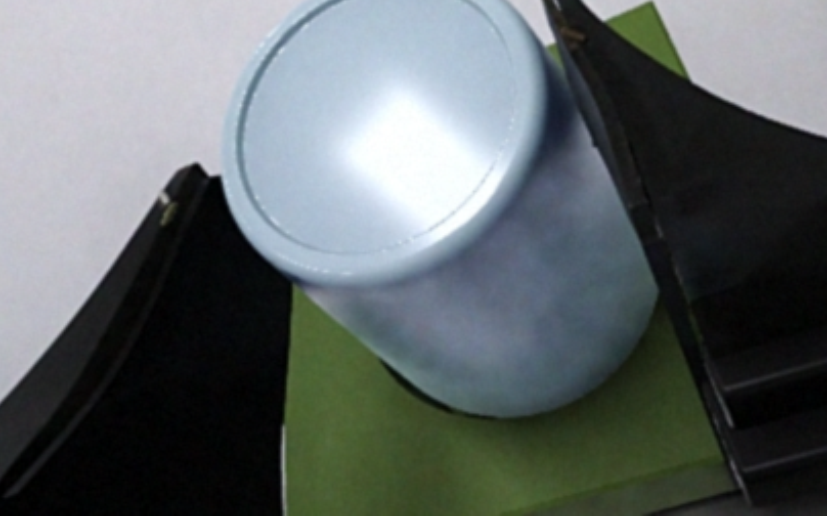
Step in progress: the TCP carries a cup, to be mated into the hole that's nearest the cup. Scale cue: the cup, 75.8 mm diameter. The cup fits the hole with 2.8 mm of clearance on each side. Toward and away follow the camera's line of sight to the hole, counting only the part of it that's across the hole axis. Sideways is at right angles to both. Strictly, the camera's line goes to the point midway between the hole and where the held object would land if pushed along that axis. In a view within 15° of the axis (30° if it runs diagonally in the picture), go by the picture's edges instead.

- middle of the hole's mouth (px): (496, 251)
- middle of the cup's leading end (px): (502, 250)
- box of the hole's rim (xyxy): [360, 115, 656, 418]
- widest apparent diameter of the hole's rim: 320 px
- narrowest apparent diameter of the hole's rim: 277 px
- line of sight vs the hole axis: 33°
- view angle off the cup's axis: 22°
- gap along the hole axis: 7.3 mm
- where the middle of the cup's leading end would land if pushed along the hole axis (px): (513, 261)
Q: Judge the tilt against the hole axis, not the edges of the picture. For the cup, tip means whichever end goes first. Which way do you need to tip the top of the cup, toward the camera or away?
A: away
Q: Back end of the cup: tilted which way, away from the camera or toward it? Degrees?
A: Toward the camera, 11°
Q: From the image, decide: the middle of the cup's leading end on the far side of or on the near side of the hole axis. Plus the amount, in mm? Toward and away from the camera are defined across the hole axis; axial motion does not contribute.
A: 5.7 mm to the near side
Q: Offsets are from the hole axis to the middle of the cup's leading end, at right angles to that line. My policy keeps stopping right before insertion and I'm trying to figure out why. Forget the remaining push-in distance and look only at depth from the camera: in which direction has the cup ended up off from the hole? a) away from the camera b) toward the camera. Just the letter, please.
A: b
